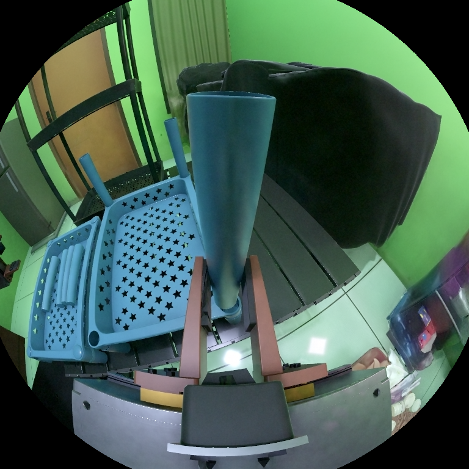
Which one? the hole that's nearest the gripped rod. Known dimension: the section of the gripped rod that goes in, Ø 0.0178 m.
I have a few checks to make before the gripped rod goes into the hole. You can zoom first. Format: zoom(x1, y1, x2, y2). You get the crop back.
zoom(190, 240, 290, 340)
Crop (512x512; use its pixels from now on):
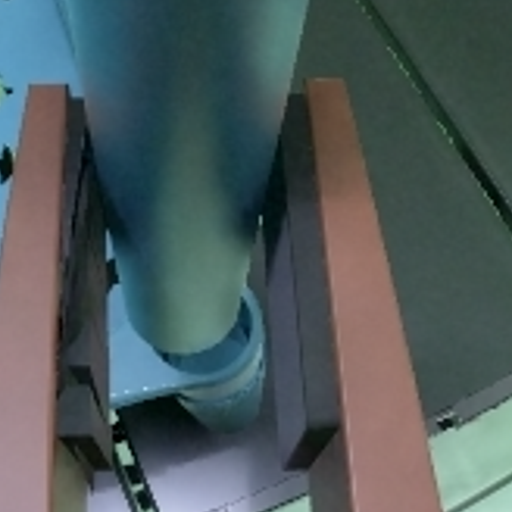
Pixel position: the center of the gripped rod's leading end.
[182, 303]
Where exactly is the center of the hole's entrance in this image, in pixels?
[199, 323]
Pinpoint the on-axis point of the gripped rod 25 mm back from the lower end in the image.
[182, 239]
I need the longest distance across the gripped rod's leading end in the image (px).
114 px
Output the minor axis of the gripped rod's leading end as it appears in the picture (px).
104 px
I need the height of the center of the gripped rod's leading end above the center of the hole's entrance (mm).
29 mm
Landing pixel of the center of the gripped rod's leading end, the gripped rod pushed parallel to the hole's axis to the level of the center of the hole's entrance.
[201, 353]
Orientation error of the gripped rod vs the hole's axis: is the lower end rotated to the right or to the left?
left
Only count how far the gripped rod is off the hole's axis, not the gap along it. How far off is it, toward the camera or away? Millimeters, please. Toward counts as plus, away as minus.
+6 mm
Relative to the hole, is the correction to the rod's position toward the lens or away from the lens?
Away from the lens
